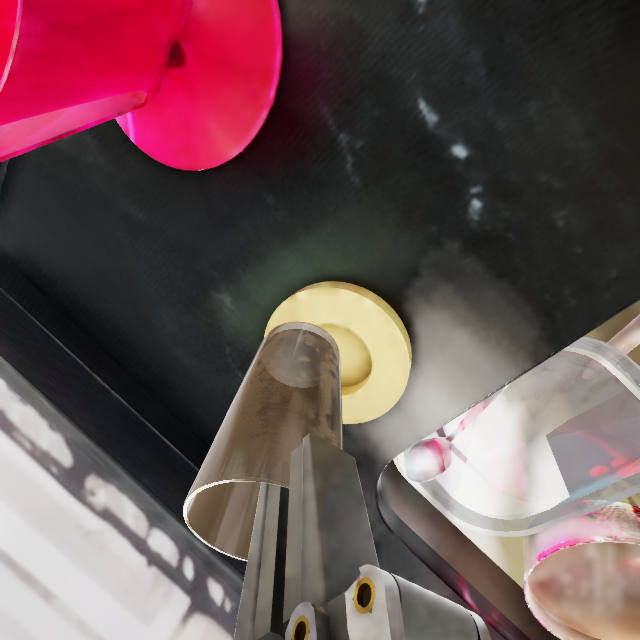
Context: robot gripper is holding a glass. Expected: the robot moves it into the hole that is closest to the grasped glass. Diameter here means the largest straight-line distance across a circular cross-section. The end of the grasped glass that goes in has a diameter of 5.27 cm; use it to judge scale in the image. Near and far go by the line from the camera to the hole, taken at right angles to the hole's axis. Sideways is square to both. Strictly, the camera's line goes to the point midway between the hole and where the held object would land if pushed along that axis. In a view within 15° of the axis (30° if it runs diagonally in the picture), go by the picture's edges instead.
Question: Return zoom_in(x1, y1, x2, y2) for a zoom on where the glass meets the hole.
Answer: zoom_in(100, 230, 420, 550)
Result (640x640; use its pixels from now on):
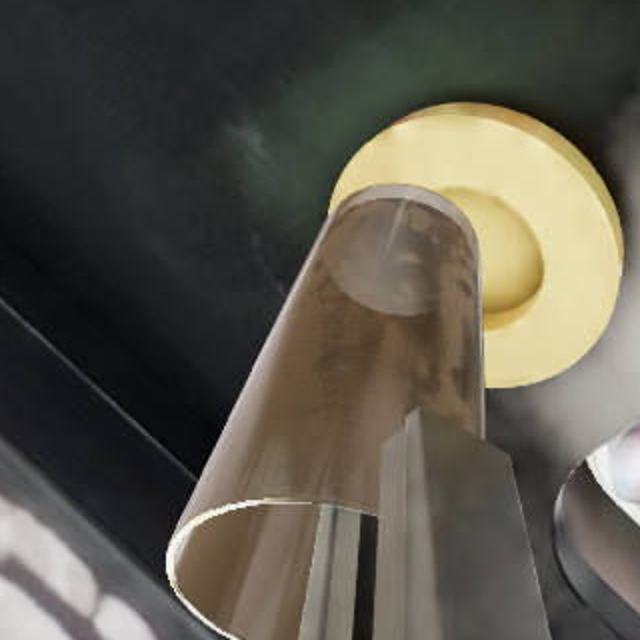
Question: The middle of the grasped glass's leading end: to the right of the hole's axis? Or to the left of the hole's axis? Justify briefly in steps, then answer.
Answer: Leading end at [401, 246], hole at [463, 261]
Gap along the axis ≈ 8.6 mm
Pushed straight in, it lands at [410, 234]
Its miss has a component of 58.6 px left
Scale that way ≈ 3.01 px/mm
Offset = 58.6 / 3.01 = 19.5 mm
Answer: left
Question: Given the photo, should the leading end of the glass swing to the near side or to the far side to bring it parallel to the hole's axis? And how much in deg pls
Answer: far side, 3°
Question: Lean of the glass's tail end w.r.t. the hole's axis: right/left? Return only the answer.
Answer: right
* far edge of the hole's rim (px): [424, 313]
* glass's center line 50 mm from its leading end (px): [376, 362]
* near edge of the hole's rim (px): [507, 203]
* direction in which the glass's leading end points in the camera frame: [0.09, -0.55, 0.83]
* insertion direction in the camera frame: [0.31, -0.36, 0.88]
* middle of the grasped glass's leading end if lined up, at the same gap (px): [456, 273]
